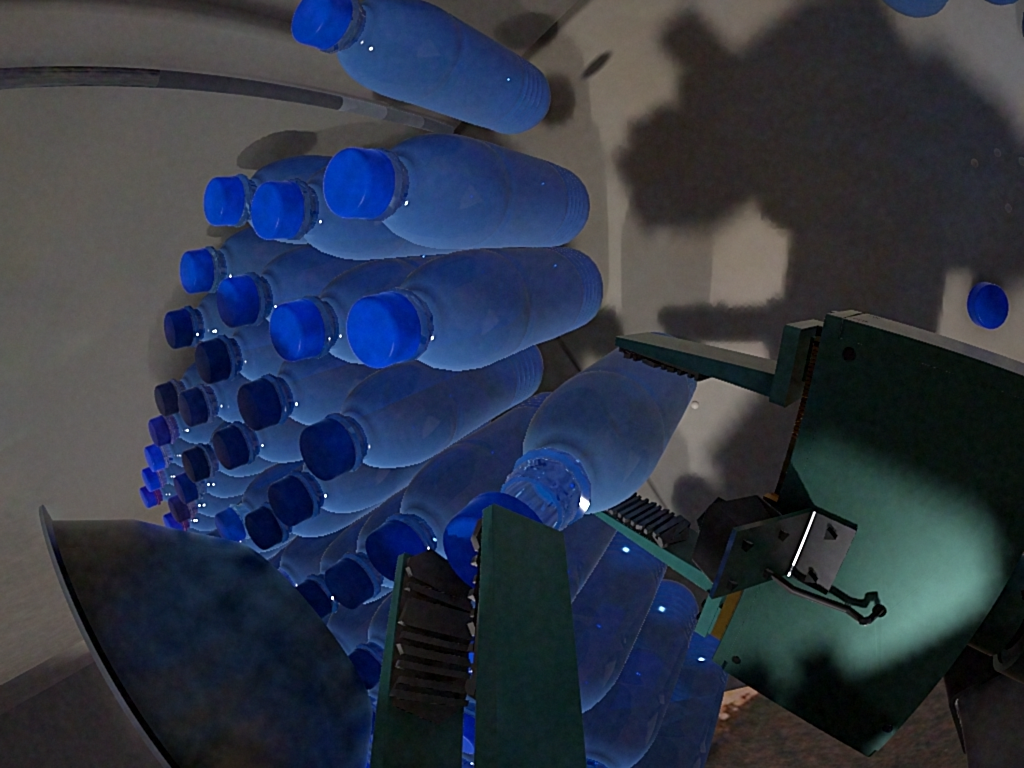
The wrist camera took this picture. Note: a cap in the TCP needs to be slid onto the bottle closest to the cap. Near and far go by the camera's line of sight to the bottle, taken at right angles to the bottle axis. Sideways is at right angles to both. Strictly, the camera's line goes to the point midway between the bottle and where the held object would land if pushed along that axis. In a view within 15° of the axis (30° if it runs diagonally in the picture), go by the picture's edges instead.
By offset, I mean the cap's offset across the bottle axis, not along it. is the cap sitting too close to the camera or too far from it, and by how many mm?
too close to the camera, 3.5 mm

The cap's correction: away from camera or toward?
Away from the camera.
